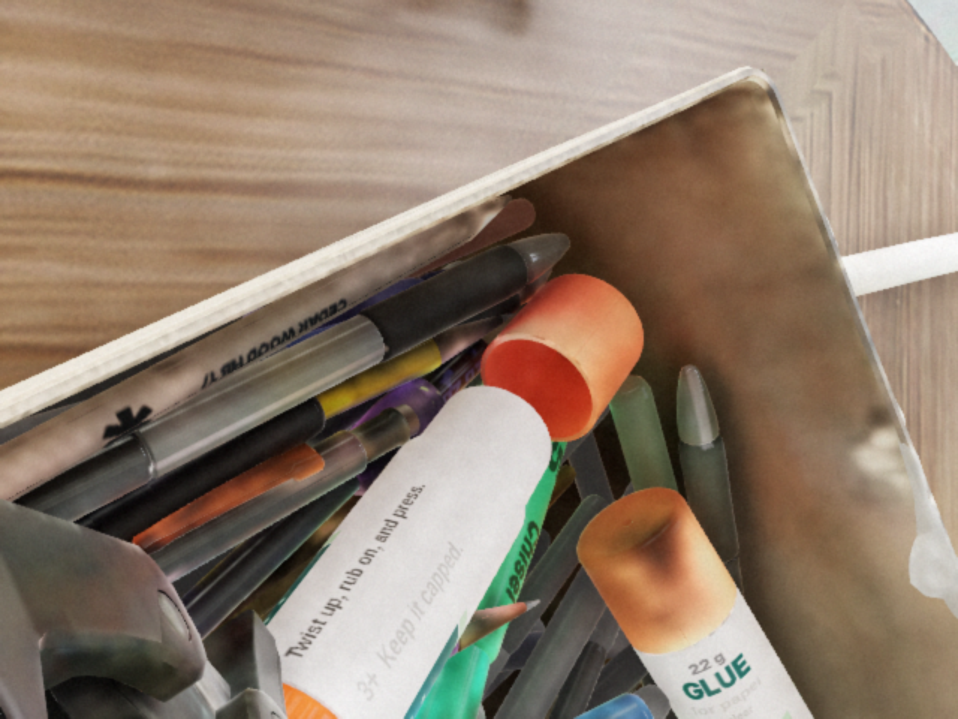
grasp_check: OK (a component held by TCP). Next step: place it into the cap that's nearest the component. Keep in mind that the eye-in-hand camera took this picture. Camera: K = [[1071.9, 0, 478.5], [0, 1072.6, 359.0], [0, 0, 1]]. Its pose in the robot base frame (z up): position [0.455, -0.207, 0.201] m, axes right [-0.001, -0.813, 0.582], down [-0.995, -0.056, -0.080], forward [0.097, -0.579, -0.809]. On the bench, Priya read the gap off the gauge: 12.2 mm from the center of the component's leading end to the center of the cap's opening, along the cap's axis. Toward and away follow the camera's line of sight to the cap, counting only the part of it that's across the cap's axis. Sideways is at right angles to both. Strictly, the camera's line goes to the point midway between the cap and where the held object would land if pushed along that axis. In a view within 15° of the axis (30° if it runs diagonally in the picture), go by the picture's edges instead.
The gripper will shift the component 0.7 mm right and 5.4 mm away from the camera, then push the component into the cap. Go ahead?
No. That move goes the wrong way. Tilt the component's back end 3° left and 10° away from the camera, pivoting on its leading end. Move the component 0.7 mm right and 5.4 mm towards the camera. Then push it straight in.

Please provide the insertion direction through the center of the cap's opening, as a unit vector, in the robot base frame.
[0.61, -0.76, -0.22]

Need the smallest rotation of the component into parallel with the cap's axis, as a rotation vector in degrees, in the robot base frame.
[-8, -7, 2]

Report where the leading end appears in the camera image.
(494, 437)

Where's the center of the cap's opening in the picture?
(537, 389)

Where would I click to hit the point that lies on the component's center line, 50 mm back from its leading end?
(382, 605)

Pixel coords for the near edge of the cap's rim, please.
(564, 355)

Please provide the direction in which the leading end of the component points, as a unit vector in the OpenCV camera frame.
[0.37, -0.47, 0.80]

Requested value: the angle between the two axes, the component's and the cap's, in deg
11°
